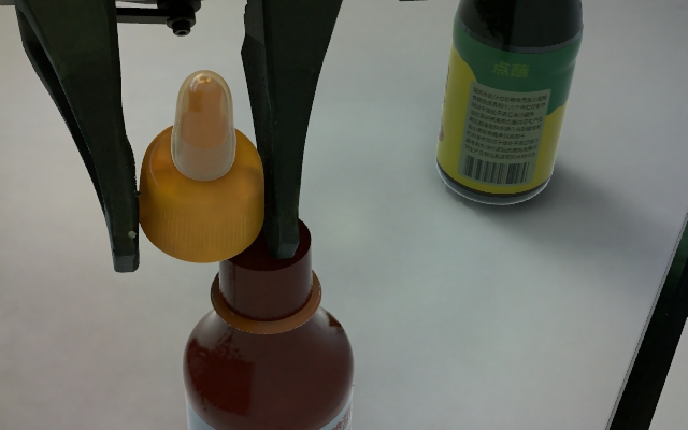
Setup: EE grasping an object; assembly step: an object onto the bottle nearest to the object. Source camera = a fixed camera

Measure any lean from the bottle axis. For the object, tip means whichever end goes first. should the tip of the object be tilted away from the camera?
no
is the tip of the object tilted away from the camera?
yes
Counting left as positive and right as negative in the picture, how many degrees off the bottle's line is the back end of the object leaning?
-4°
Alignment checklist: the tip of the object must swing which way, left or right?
right
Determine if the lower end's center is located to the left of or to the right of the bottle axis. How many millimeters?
16.3 mm left
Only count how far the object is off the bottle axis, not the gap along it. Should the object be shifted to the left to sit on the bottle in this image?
No
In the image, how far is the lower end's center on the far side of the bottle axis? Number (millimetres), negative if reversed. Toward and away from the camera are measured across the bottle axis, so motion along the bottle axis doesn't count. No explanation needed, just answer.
3.0
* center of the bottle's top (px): x=264, y=238
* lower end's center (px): x=201, y=211
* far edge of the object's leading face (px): x=201, y=161
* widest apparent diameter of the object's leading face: 126 px
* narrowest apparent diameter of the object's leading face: 102 px
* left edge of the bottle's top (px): x=217, y=240
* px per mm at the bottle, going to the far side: 2.6
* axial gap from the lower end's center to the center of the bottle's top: 7.6 mm
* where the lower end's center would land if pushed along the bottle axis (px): x=202, y=233
